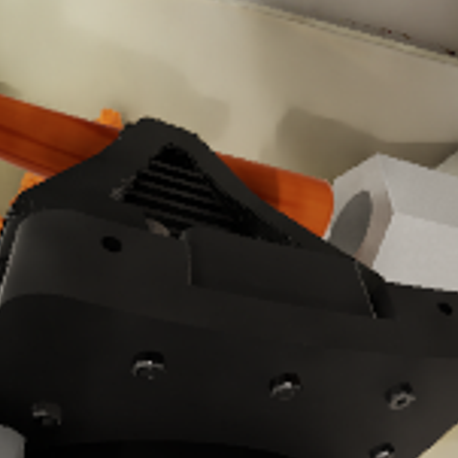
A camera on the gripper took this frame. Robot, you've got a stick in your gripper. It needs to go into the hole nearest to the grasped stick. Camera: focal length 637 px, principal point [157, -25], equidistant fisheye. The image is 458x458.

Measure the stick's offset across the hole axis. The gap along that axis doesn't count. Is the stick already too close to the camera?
Yes
